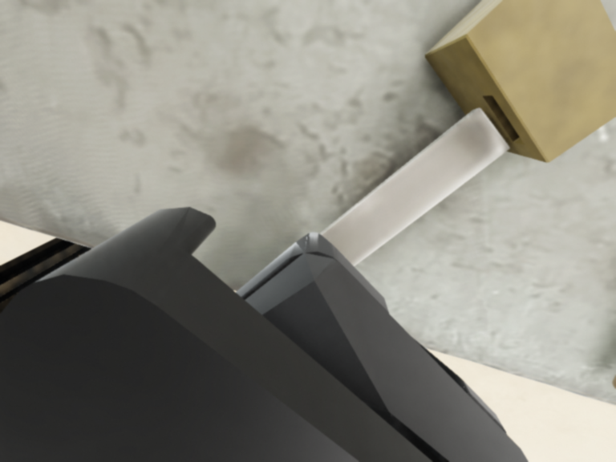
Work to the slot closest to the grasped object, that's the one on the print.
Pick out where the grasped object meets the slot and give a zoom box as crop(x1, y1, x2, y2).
crop(360, 80, 560, 280)
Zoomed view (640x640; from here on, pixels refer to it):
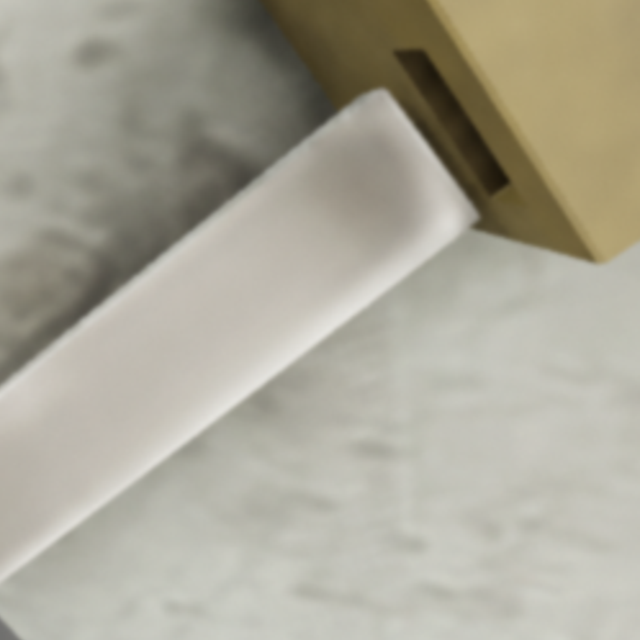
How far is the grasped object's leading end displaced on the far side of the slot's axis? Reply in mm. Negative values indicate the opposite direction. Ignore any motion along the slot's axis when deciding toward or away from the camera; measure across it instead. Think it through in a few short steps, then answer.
Leading end at (425,152), slot at (459,128)
Gap along the axis ≈ 1.3 mm
Pushed straight in, it lands at (436,144)
Its miss has a component of 27.8 px further from the camera
Scale that way ≈ 3.49 px/mm
Offset = 27.8 / 3.49 = 8.0 mm
Answer: 8.0
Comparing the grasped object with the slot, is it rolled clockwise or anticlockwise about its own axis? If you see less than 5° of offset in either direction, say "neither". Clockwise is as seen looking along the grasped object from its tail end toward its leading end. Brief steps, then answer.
Across its leading end, its midline runs from (376,86) to (473,216)
Matched to the slot, that would run from (382,85) to (467,216)
So it's rolled about 8° anticlockwise
Answer: Anticlockwise
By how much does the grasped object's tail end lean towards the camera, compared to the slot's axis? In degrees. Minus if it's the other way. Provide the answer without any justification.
3
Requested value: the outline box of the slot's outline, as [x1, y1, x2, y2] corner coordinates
[391, 49, 528, 207]
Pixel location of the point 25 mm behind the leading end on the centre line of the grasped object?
(237,300)
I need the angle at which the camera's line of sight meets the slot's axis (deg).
72°
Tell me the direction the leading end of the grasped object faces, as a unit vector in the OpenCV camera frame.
[0.73, -0.62, -0.28]
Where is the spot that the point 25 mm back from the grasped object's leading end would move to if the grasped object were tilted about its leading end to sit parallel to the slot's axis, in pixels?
(235,300)
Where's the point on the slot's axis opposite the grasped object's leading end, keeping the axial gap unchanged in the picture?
(448,137)
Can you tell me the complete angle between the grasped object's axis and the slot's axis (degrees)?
3°
